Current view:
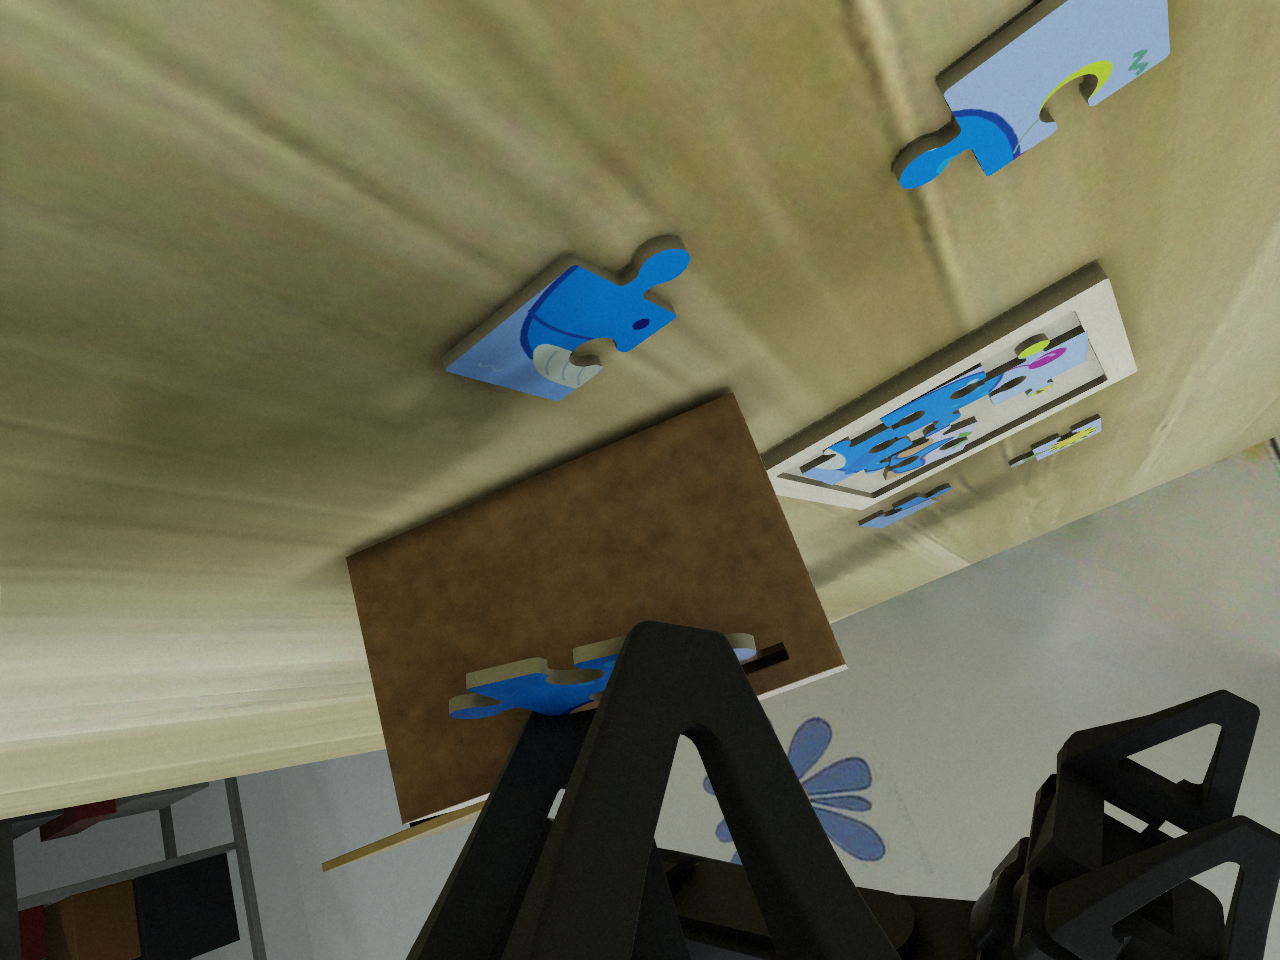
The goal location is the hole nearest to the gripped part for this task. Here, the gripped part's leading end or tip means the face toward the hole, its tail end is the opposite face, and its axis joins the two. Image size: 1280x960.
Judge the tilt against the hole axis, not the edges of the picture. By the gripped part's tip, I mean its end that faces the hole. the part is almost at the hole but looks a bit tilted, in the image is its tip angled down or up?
its tip is angled down.
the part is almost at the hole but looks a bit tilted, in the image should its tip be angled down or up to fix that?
its tip should be angled up.
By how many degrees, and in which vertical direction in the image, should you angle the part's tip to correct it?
9° up
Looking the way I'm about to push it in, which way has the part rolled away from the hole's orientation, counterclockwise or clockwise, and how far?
Clockwise, 8°.
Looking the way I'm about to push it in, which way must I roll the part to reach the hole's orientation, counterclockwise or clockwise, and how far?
Counterclockwise, 8°.
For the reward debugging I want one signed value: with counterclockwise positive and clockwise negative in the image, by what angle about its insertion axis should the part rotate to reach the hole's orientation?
8°
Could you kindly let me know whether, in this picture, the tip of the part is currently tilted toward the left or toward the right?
The tip is tilted toward the right.
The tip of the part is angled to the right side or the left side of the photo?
It is angled to the right side.
